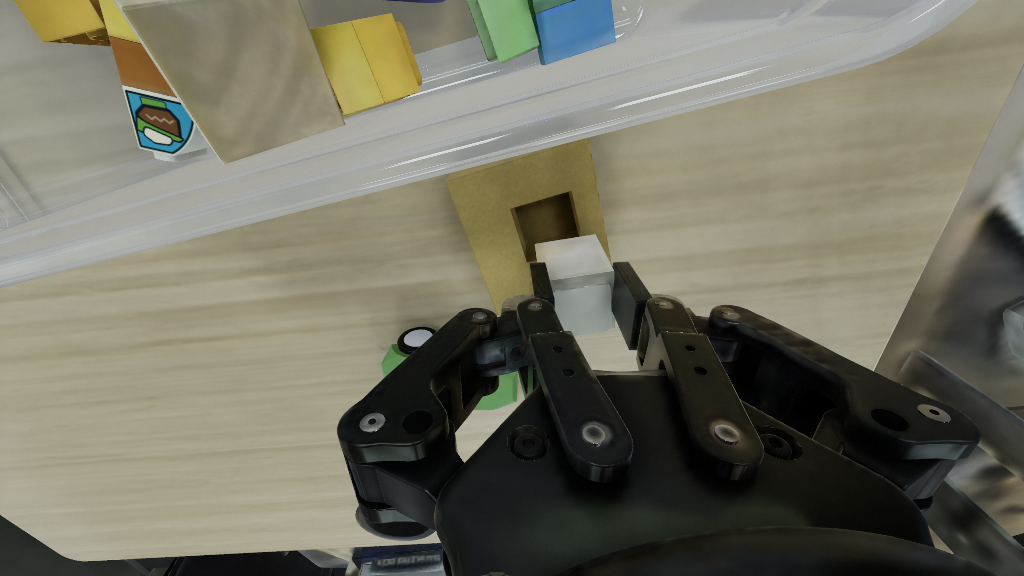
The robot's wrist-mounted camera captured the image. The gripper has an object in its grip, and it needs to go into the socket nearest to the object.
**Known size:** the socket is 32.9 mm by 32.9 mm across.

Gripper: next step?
Swing the object's back end 2 degrees toward the viewer, pivoting on its leading end. Twist it 7 degrees anticlockwise, as seen from its back end. Move the object 5.3 mm to the left and 19.9 mm toward the viewer. Then slide it straight in.
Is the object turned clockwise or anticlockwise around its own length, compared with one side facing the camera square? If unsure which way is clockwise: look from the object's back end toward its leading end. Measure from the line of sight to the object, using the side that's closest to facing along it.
clockwise
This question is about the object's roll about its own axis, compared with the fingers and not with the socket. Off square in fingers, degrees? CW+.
-8°
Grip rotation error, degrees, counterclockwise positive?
+8°
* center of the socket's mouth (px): (548, 228)
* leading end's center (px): (567, 265)
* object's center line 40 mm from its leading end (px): (580, 308)
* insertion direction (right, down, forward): [0.00, -0.51, 0.86]
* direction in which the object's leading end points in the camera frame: [-0.02, -0.53, 0.84]
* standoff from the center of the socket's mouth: 8.8 mm
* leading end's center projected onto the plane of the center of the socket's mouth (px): (565, 258)
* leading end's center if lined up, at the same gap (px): (549, 234)
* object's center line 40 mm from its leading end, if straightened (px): (578, 306)
